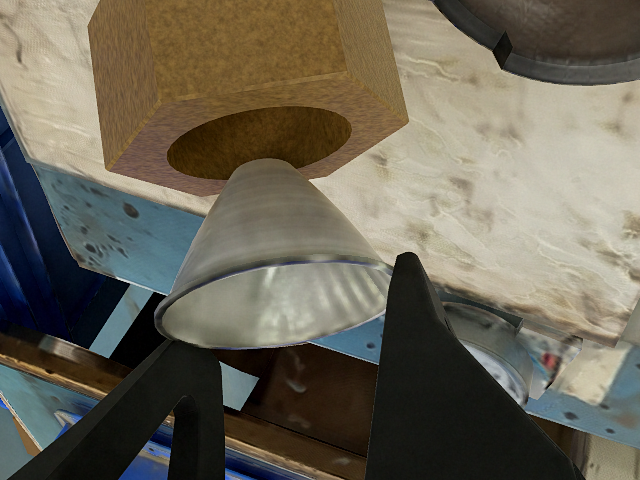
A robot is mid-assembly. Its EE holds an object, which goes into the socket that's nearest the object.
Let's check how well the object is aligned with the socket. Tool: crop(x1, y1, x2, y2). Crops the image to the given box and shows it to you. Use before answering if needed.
crop(100, 10, 430, 340)
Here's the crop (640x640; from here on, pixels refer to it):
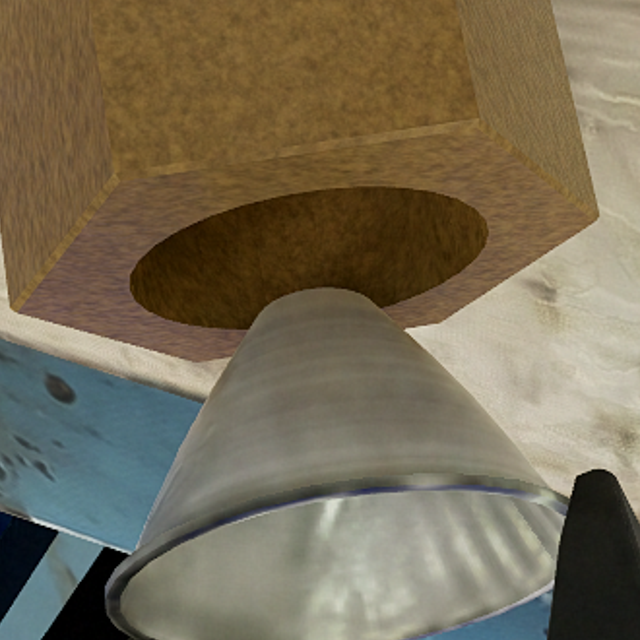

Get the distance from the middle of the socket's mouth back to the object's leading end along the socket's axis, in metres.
0.0023

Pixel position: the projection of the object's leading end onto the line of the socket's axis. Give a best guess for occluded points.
[315, 286]

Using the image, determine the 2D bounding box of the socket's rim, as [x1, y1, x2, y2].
[129, 186, 488, 329]

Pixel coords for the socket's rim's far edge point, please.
[321, 322]

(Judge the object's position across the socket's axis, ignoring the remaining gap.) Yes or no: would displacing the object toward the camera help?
Yes

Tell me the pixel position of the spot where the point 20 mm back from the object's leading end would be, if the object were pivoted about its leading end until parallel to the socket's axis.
[347, 495]

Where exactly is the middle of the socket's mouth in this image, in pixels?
[311, 266]

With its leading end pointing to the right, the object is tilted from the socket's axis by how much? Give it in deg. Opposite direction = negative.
1

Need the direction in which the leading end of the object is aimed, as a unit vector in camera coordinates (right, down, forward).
[-0.16, -0.90, 0.41]

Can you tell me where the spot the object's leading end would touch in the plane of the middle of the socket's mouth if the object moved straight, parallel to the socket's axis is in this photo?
[312, 301]

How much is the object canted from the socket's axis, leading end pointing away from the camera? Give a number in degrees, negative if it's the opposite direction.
12

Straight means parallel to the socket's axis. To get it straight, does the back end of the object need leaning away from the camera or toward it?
Away from the camera

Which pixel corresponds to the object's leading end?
[316, 320]
